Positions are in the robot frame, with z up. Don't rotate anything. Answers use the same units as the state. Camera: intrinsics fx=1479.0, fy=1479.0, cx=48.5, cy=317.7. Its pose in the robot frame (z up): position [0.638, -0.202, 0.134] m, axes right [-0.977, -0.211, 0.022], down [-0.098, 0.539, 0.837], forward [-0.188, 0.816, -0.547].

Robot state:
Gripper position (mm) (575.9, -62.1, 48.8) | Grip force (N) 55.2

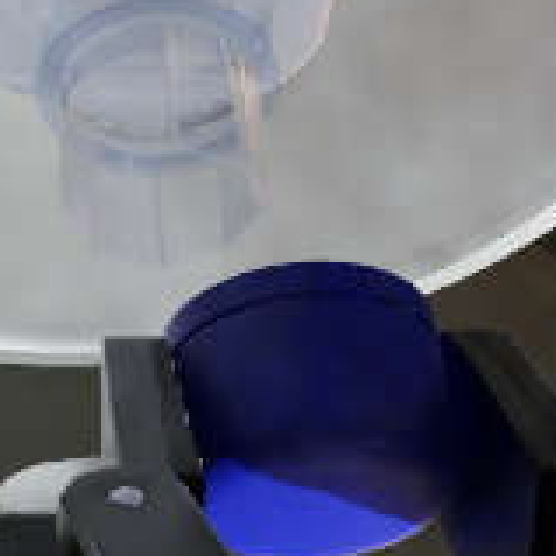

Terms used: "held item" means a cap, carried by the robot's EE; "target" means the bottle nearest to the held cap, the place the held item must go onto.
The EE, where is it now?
(575.9, -62.1, 48.8)

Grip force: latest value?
55.2 N

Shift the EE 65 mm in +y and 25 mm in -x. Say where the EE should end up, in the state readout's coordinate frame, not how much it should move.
(550.9, 2.9, 48.8)

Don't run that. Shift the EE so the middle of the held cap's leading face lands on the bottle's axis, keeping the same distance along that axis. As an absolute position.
(588.9, -58.2, 48.8)
